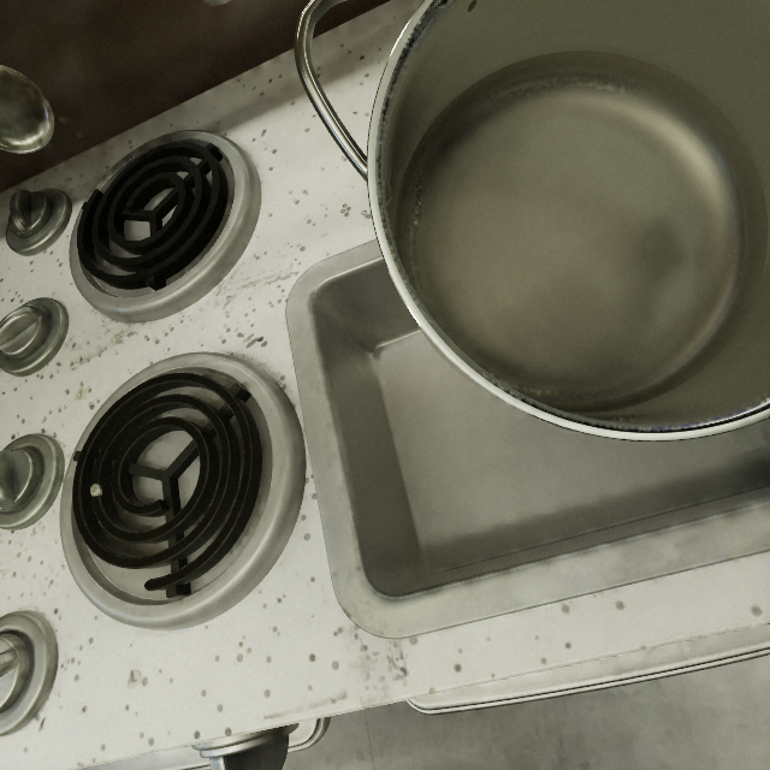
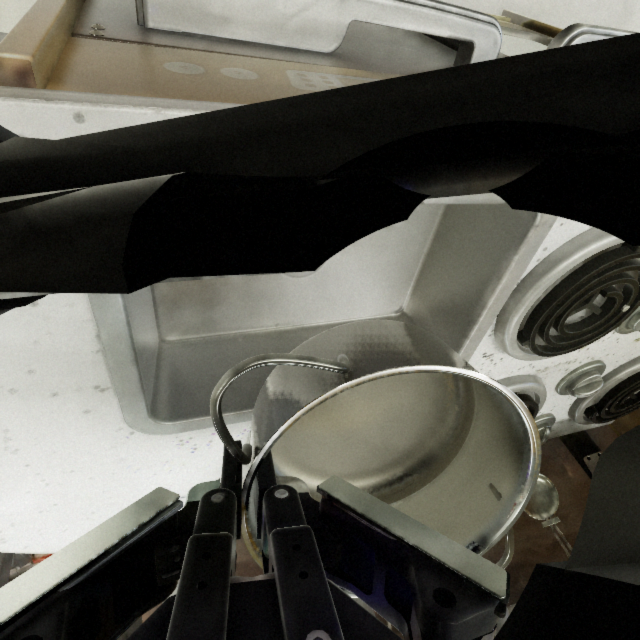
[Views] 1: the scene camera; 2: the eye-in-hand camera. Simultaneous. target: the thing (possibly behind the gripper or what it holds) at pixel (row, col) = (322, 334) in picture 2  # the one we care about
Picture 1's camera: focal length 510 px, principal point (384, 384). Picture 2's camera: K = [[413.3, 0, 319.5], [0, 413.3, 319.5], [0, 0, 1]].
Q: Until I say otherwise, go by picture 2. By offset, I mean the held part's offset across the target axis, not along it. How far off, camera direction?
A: 15.1 mm too far from the camera.

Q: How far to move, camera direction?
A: 15.1 mm toward the camera.

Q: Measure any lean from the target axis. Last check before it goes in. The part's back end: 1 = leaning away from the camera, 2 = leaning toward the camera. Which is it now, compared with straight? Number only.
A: 2

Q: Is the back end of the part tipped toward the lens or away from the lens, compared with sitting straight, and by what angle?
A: Toward the lens, 23°

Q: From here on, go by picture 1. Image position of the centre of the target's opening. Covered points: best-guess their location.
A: (575, 346)

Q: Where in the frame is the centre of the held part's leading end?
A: (563, 244)

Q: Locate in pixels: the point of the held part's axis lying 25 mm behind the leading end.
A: (590, 217)

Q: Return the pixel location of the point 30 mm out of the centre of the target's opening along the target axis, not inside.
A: (578, 314)

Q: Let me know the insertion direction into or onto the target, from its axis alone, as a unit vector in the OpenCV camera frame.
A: [0.30, 0.33, 0.90]

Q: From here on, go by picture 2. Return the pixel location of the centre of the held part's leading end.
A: (359, 410)

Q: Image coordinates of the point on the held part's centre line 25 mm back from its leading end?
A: (372, 441)

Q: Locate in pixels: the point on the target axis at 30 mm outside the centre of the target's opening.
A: (351, 359)

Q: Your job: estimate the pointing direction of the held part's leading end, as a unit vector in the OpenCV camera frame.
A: [-0.17, -0.41, 0.90]

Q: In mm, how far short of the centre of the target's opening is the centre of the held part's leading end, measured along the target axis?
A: 52.6 mm

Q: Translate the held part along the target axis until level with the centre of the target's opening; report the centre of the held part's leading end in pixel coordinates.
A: (329, 341)

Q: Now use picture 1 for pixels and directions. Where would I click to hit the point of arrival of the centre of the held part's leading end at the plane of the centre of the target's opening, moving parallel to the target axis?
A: (561, 313)

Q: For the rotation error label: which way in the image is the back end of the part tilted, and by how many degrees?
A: Right, 17°
